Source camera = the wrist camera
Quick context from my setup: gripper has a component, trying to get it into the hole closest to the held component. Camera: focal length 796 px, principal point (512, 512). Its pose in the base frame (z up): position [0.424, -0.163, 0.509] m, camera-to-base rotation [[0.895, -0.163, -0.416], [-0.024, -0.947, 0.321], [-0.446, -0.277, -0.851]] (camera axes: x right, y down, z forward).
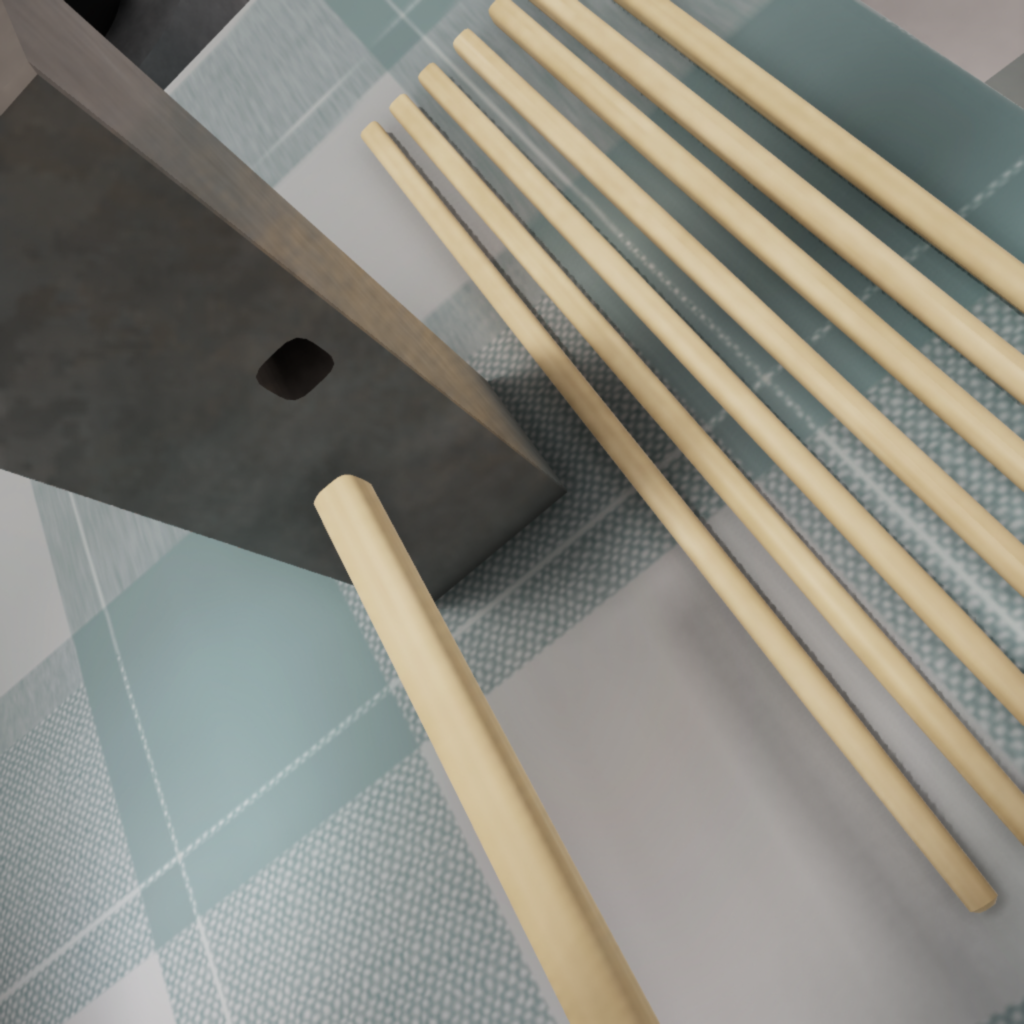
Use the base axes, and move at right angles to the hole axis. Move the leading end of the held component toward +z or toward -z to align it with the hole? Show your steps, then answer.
Move to the right ≈ 2.0 mm, along [0.78, 0.48, -0.39]
Move away from the viewer ≈ -1.6 mm, along [-0.34, -0.20, -0.92]
z: 2.0 × -0.39 + -1.6 × -0.92 = 0.7 mm
=> +z
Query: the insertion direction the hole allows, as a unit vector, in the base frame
[-0.52, 0.85, 0.00]
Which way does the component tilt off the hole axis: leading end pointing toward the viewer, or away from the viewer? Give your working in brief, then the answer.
If it were straight, the component would be seen about 53° from end-on
It's seen about 57° from end-on
Its tail end leans 57 - 53 = 4° away from the viewer, so its leading end points toward the viewer
=> Toward
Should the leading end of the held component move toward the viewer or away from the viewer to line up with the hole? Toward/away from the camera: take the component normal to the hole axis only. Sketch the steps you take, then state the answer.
Leading end at (341, 491), hole at (296, 370)
Gap along the axis ≈ 17.6 mm
Pushed straight in, it lands at (285, 386)
Its miss has a component of 10.2 px away from the viewer
Scale that way ≈ 6.22 px/mm
Offset = 10.2 / 6.22 = 1.6 mm
=> Toward
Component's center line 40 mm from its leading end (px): (519, 838)
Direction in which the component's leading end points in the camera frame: [-0.48, -0.76, 0.44]
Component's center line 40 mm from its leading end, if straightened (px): (523, 830)
